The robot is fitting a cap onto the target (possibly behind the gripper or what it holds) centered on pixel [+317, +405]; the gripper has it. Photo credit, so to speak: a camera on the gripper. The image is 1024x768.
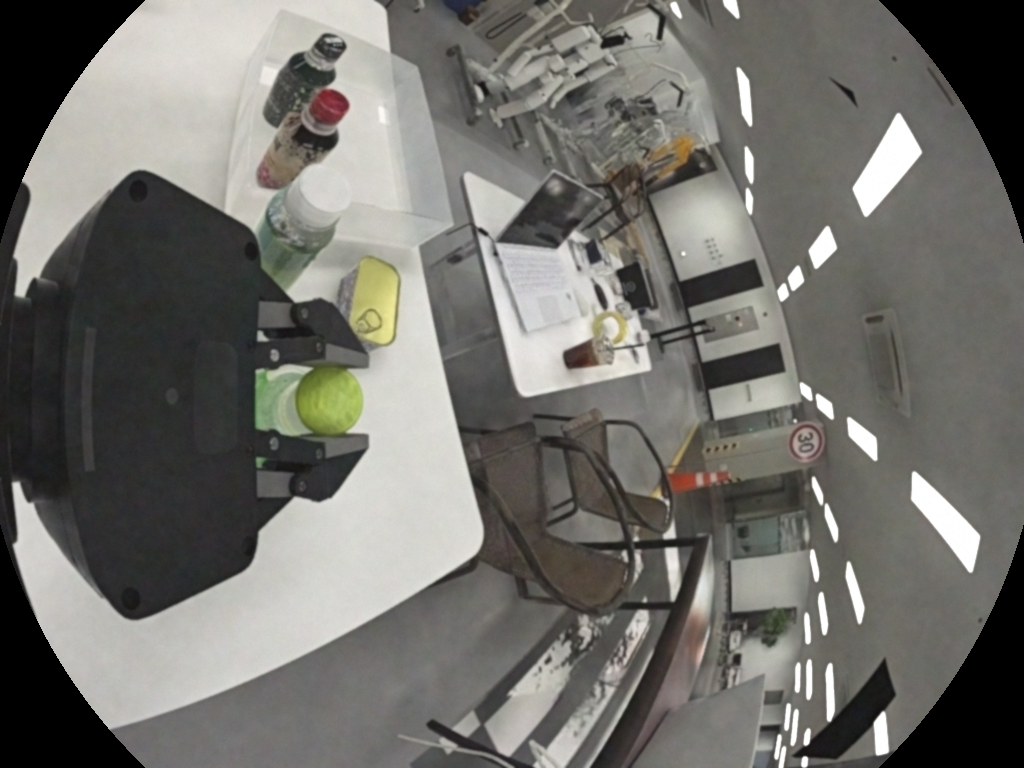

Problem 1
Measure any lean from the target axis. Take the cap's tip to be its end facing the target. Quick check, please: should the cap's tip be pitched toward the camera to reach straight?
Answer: Yes

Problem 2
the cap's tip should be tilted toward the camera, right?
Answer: yes

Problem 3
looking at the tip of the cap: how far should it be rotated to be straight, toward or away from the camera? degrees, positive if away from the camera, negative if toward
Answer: -20°
